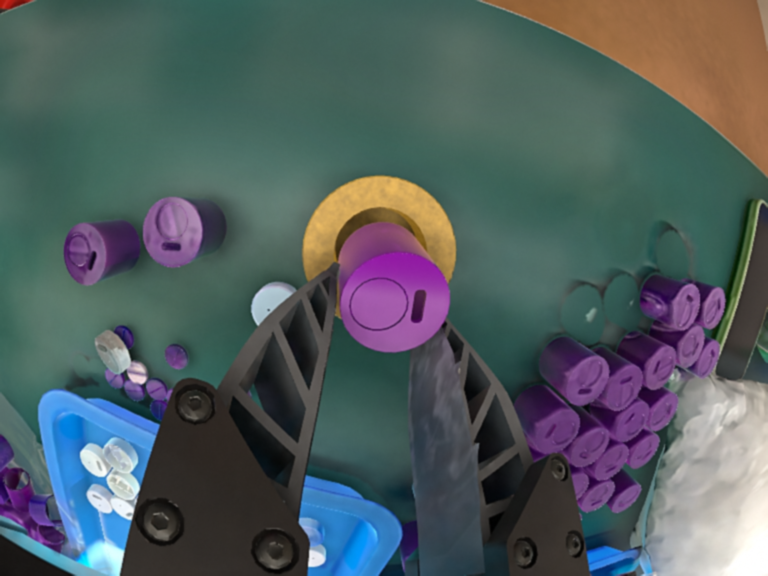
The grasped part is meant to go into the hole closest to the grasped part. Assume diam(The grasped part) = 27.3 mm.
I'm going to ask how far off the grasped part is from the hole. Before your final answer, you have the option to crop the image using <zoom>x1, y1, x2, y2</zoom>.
<zoom>270, 190, 470, 390</zoom>
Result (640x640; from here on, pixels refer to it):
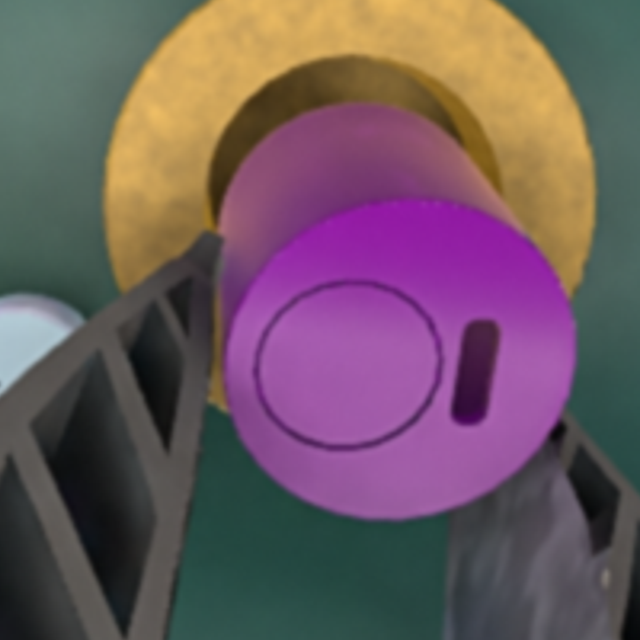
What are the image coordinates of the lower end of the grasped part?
[355, 235]
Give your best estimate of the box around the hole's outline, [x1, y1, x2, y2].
[203, 55, 502, 352]
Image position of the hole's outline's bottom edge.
[355, 353]
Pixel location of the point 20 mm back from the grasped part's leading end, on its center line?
[385, 317]
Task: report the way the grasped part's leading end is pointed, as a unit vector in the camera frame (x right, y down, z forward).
[-0.13, -0.40, 0.91]
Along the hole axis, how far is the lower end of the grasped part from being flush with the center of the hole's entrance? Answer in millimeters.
Unclear from nearly end-on: probably 1 to 14 mm. A side view would settle it.
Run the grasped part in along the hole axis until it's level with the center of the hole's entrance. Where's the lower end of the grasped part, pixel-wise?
[350, 227]
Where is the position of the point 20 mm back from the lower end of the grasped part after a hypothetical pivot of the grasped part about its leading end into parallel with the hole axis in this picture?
[378, 271]
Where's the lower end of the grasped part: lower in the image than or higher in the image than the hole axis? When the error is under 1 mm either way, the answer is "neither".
lower
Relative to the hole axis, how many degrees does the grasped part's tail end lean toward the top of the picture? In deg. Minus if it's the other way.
-11
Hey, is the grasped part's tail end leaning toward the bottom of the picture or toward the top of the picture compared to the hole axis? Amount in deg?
11° down
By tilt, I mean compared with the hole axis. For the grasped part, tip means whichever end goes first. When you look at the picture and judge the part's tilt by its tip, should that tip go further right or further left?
The tip should go further right.
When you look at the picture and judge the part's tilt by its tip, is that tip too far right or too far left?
The tip is too far left.
